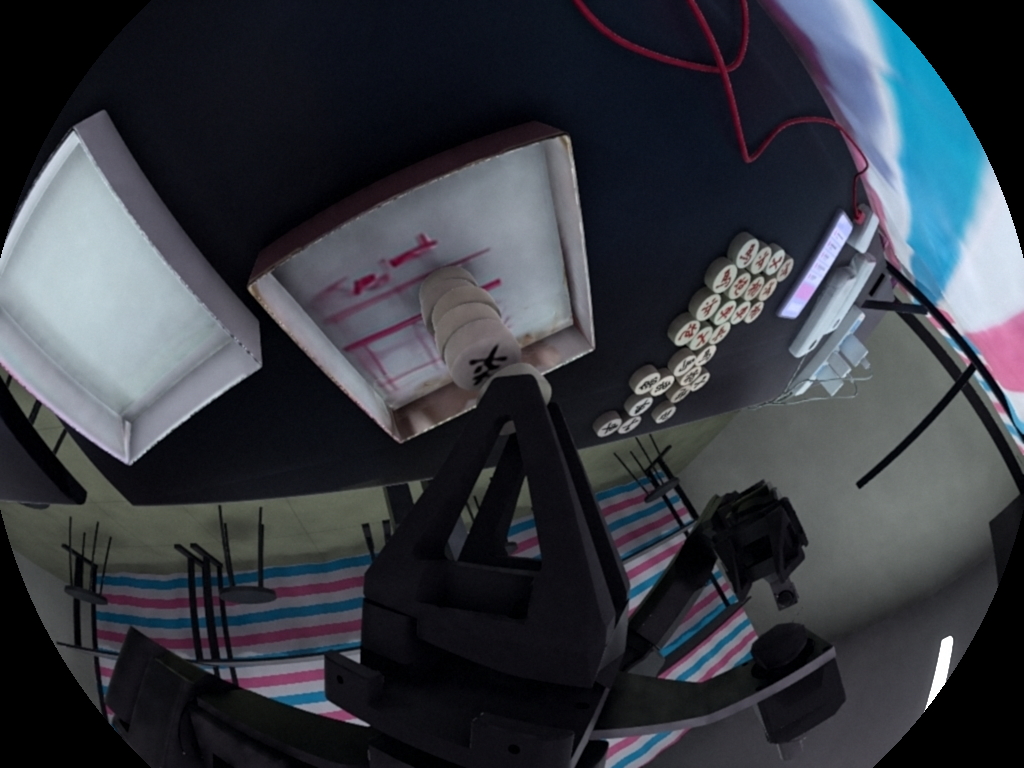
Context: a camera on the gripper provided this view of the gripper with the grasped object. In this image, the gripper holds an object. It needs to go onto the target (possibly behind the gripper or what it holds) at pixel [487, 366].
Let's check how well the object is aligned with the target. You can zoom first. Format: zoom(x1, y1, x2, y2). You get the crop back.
zoom(430, 300, 590, 460)
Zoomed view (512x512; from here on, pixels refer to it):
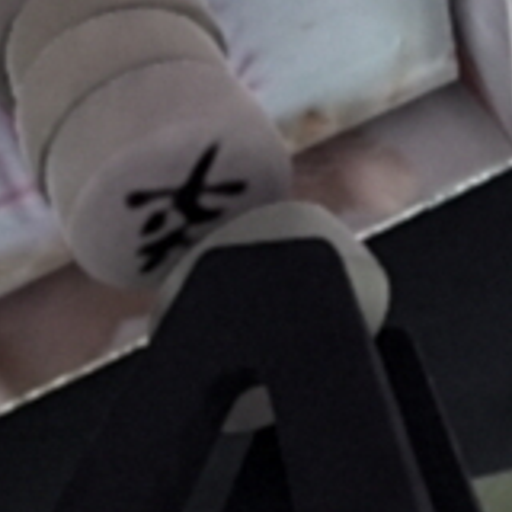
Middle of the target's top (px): [184, 212]
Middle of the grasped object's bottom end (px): [244, 289]
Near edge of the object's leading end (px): [215, 226]
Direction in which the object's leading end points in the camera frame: [-0.54, -0.64, 0.54]
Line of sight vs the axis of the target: 50°
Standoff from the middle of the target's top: 5 mm
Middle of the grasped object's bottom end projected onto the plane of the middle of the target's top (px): [229, 258]
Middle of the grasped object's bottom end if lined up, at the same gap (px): [200, 244]
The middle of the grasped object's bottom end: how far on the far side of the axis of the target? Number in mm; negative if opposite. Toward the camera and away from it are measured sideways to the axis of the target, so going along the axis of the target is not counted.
11
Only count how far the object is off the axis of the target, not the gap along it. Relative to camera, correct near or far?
Near
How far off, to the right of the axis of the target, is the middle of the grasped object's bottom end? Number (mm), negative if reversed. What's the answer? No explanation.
2
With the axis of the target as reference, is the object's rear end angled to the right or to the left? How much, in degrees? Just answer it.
11° right
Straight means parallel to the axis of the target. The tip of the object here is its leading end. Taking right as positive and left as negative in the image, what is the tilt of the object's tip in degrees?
-11°
